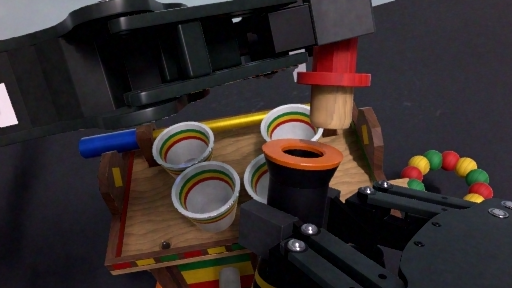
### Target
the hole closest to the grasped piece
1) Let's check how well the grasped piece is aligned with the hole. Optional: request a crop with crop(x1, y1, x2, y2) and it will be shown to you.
crop(240, 0, 410, 170)
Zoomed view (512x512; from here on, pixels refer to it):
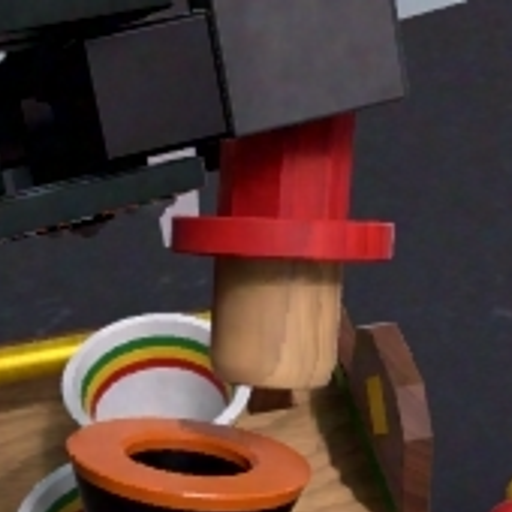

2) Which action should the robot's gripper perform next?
Tilt the grasped piece's tail end 4 degrees right and 7 degrees toward the camera, pivoting on its leading end. Shift the grasped piece 8.0 mm left and 1.7 mm toward the camera. Then push it straight in.

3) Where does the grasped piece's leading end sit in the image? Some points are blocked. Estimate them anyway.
[270, 382]

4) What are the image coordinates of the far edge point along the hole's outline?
[192, 434]

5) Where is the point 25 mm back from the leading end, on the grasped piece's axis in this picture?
[285, 153]

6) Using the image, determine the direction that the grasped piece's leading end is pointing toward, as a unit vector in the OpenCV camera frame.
[-0.04, 0.98, 0.17]

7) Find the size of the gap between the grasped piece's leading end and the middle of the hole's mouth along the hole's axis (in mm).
8.9 mm

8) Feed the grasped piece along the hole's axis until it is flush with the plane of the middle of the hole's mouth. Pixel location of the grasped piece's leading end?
[259, 457]
